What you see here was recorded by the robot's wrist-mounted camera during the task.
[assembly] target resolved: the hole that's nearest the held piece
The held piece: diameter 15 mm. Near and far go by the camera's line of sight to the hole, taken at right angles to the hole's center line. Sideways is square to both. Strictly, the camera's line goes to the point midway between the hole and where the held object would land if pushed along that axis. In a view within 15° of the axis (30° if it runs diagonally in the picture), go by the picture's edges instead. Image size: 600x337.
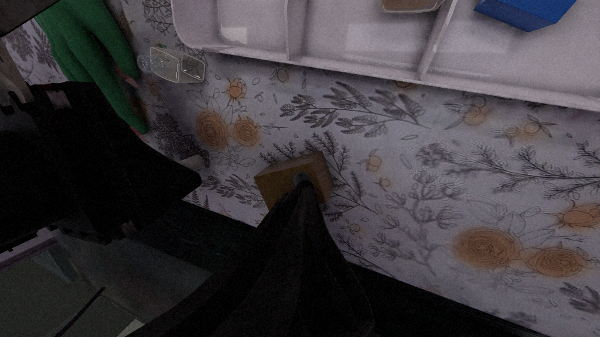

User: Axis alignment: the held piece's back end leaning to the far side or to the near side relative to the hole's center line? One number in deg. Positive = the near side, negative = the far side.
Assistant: 6
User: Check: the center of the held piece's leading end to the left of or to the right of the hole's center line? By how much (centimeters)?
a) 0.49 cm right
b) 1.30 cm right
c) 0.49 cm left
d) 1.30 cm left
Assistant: a
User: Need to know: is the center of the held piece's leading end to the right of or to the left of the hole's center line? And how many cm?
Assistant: Right, 0.49 cm
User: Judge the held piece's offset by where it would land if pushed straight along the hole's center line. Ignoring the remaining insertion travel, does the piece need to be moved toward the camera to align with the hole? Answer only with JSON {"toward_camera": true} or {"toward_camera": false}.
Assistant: {"toward_camera": true}
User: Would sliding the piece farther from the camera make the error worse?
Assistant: Yes
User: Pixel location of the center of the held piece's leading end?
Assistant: x=305, y=188
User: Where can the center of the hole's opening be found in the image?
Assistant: x=302, y=181
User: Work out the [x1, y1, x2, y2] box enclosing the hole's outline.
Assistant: [293, 172, 312, 190]
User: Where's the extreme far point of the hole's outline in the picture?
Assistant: x=297, y=188
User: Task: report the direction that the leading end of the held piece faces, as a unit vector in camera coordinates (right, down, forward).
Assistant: [0.30, -0.31, 0.90]
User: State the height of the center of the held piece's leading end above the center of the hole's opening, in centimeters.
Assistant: 0.09 cm
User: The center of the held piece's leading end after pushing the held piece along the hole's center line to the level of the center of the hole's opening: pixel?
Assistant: x=305, y=188
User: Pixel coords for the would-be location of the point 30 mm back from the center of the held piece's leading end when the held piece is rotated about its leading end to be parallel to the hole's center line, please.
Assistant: x=290, y=209
